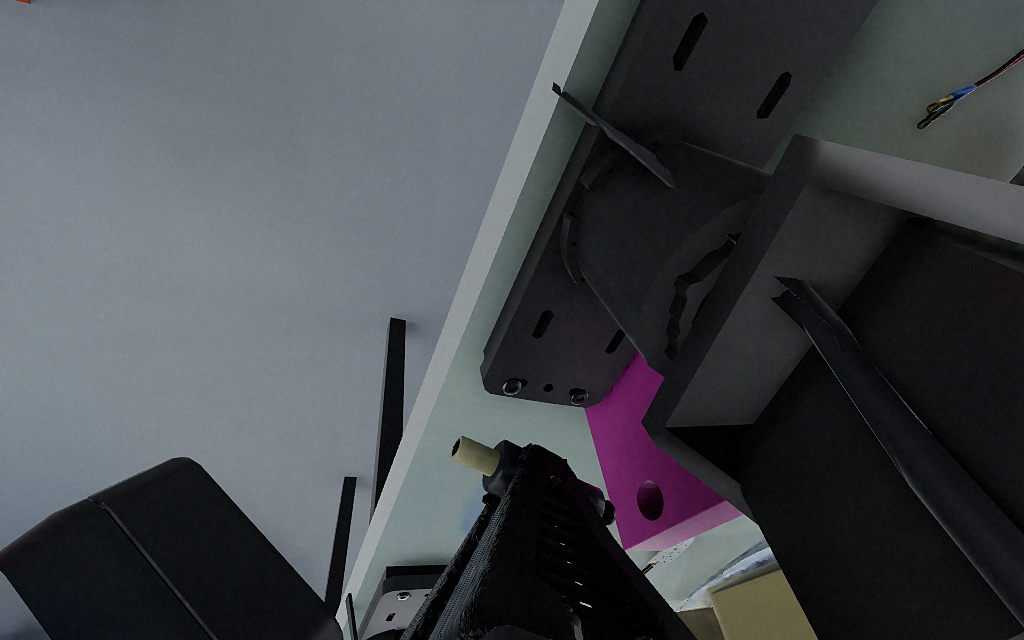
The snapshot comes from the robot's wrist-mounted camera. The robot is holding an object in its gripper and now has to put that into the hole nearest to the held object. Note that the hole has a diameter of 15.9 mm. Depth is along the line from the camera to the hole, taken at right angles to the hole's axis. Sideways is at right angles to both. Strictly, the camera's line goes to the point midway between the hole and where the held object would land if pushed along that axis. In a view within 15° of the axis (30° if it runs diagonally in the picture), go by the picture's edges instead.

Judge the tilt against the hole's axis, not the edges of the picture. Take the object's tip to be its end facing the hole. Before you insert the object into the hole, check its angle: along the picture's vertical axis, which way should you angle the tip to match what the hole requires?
Up

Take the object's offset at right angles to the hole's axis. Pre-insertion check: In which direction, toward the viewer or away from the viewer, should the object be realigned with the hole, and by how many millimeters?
Away from the viewer, 8 mm

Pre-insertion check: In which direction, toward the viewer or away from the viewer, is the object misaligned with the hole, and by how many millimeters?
Toward the viewer, 8 mm

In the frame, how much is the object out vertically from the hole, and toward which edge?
6 mm, toward the bottom edge

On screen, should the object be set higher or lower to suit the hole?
higher
